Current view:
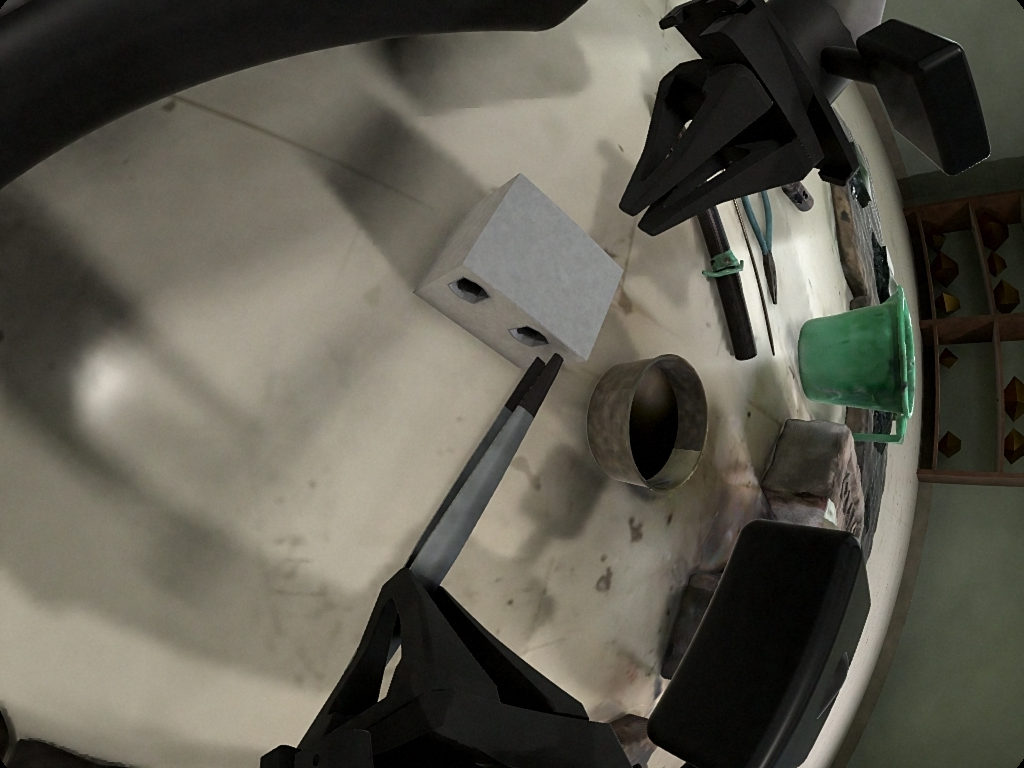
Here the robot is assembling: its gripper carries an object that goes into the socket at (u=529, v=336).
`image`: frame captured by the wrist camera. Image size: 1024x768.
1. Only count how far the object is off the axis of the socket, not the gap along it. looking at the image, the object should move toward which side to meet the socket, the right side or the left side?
the left side
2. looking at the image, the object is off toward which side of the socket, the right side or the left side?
the right side
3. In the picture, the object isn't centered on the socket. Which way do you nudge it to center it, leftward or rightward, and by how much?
Leftward, 12.7 mm
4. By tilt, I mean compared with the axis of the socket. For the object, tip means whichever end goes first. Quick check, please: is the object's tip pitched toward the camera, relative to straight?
No
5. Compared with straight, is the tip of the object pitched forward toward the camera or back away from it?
The tip is pitched back away from the camera.
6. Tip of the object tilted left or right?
Right
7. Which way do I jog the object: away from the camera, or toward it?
toward
